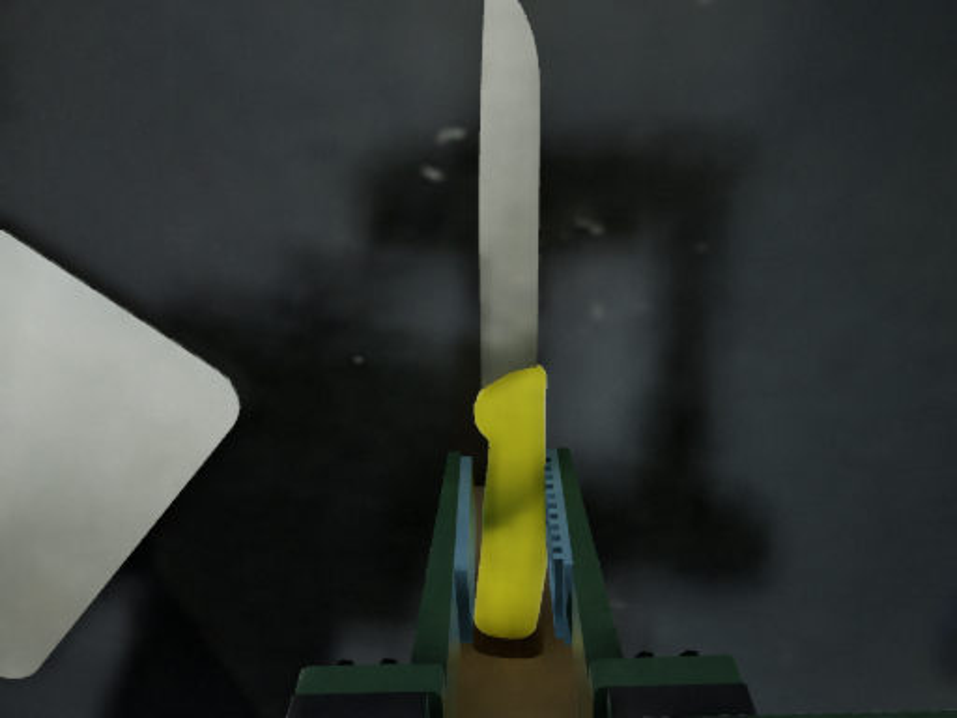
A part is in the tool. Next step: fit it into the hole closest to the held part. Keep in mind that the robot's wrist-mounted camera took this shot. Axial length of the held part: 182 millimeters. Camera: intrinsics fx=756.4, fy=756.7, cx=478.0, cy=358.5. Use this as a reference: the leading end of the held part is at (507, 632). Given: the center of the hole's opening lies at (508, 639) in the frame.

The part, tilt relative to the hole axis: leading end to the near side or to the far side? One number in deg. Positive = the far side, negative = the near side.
0
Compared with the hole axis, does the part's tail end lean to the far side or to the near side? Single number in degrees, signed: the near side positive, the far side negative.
0
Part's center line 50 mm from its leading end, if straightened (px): (512, 505)
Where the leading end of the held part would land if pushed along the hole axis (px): (507, 634)
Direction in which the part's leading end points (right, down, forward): [-0.01, 0.88, 0.47]
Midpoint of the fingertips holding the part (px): (510, 487)
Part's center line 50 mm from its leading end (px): (513, 505)
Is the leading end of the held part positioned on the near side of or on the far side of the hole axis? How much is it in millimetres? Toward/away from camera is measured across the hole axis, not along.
Far side, 2 mm
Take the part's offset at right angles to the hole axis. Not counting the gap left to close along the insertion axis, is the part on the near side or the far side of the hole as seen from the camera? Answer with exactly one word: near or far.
far
